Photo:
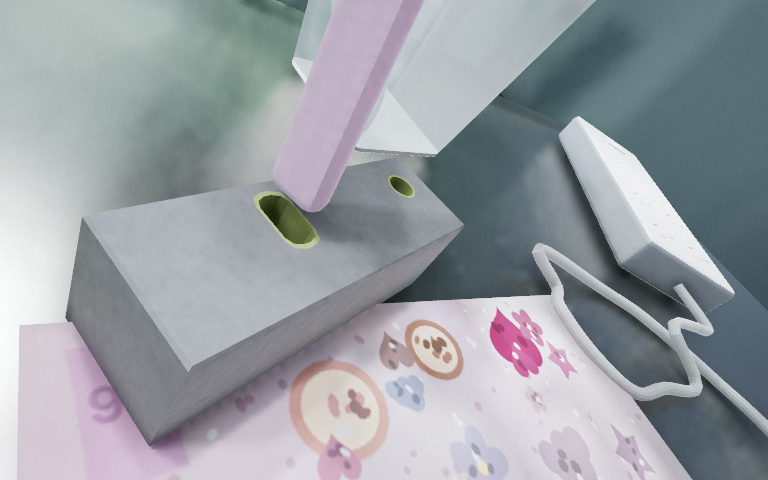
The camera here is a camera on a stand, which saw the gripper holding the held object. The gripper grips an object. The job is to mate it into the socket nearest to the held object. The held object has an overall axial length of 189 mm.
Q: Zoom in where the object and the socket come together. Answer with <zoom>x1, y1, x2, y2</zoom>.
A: <zoom>160, 0, 500, 340</zoom>
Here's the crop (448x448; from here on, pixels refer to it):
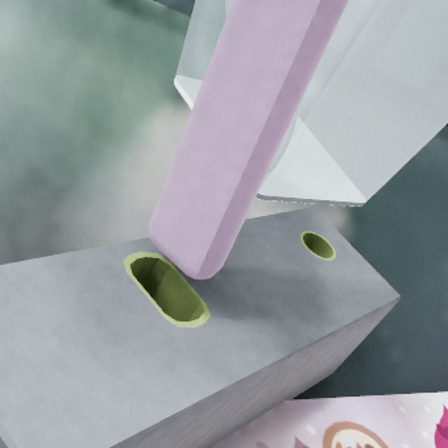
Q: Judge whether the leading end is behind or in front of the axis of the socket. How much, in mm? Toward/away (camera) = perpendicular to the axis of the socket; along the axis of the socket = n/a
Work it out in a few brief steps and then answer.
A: Leading end at (180, 260), socket at (167, 288)
Gap along the axis ≈ 4.9 mm
Pushed straight in, it lands at (169, 278)
Its miss has a component of 9.5 px away from the viewer
Scale that way ≈ 3.49 px/mm
Offset = 9.5 / 3.49 = 2.7 mm
So: Behind, 2.7 mm
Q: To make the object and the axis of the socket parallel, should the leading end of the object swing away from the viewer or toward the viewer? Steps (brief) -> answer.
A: If it were straight, the object would be seen about 54° from end-on
It's seen about 59° from end-on
Its top leans 59 - 54 = 5° away from the viewer, so its leading end points toward the viewer
So: Away
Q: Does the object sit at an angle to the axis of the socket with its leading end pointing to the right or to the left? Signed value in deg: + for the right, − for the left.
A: +6
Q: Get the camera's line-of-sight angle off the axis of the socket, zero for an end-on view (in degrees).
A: 51°
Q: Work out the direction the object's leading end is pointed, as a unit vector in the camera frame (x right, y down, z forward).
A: [-0.43, 0.74, 0.51]
